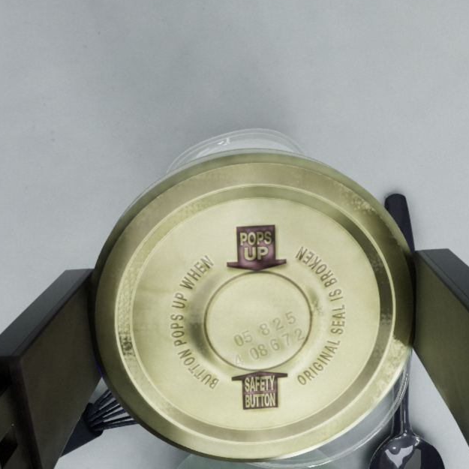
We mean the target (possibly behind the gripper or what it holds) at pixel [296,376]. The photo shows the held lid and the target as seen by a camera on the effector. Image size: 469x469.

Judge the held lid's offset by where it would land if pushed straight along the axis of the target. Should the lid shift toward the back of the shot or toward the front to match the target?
Toward the back

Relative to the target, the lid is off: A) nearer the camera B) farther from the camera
A

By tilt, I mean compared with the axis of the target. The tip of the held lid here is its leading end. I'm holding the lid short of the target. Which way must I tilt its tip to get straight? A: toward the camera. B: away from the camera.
A

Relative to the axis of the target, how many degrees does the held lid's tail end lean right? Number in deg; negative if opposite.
1
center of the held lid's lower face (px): [252, 303]
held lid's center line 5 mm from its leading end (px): [254, 312]
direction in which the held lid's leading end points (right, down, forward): [-0.06, -0.25, 0.97]
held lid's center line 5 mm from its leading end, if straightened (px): [254, 314]
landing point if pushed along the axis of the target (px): [248, 288]
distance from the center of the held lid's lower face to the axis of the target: 27 mm
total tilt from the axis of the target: 3°
